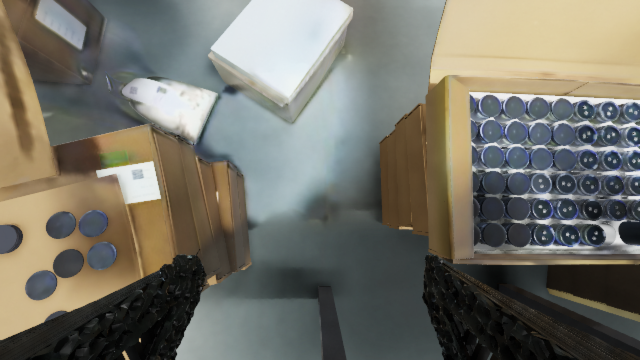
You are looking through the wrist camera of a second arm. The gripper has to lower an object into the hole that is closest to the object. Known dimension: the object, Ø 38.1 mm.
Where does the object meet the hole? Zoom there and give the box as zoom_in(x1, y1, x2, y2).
zoom_in(540, 180, 640, 280)
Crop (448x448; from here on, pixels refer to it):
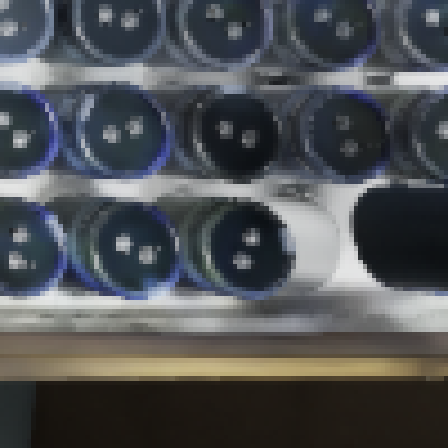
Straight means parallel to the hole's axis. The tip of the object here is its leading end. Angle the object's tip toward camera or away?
away
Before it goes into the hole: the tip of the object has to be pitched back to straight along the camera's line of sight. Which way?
Away from the lens
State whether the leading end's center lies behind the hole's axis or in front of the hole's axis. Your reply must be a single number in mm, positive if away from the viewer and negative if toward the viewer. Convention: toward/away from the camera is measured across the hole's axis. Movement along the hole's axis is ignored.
7.9
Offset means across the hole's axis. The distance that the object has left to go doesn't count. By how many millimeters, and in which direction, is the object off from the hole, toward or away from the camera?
7.9 mm away from the camera
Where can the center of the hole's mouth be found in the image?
(294, 242)
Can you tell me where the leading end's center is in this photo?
(388, 235)
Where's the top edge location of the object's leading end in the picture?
(381, 184)
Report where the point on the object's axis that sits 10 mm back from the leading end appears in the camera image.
(429, 237)
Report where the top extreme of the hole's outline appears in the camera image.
(295, 192)
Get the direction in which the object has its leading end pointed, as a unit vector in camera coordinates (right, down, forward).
[-0.15, 0.16, 0.98]
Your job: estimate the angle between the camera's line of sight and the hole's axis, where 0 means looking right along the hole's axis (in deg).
53.8 degrees
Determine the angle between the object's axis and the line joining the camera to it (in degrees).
62.1 degrees
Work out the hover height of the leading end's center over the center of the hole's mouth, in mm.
21.5 mm
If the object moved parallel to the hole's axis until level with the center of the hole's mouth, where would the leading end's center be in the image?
(313, 226)
